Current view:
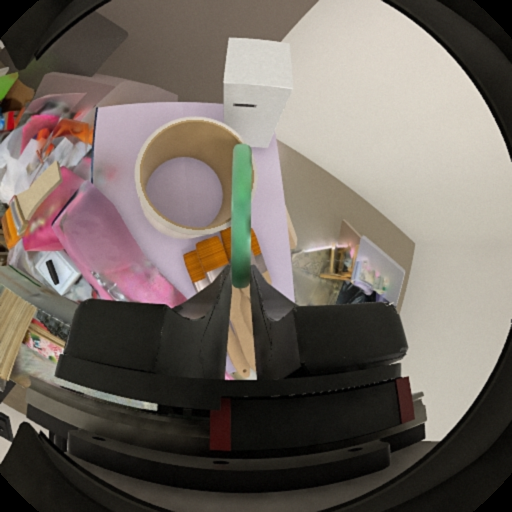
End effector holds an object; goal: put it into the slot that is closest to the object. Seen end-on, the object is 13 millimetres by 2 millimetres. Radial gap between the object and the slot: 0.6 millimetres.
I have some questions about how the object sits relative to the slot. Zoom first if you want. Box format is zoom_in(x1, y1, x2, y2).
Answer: zoom_in(160, 80, 310, 230)
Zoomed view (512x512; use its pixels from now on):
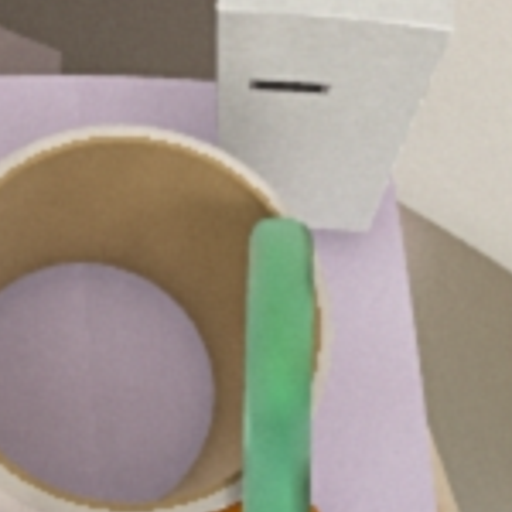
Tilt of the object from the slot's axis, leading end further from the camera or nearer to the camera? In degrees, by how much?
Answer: nearer, 2°
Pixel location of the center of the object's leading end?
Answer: (281, 219)
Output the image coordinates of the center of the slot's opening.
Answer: (289, 86)
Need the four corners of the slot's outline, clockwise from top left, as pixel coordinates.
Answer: (256, 81), (322, 84), (321, 92), (256, 89)
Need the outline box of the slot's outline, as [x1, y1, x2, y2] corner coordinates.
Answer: [256, 81, 322, 92]
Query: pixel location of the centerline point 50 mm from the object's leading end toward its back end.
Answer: (277, 457)
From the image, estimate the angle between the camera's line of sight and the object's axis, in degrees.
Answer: 66°
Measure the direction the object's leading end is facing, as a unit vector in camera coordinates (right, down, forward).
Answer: [0.01, -1.00, -0.06]
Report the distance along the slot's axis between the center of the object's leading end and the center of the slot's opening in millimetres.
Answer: 34.3 mm
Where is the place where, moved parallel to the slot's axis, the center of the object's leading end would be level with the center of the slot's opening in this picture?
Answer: (287, 86)
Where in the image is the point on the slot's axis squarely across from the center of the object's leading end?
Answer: (284, 219)
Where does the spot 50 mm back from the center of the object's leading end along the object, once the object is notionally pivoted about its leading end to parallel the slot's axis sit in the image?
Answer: (274, 456)
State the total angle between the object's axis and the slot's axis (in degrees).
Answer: 2°
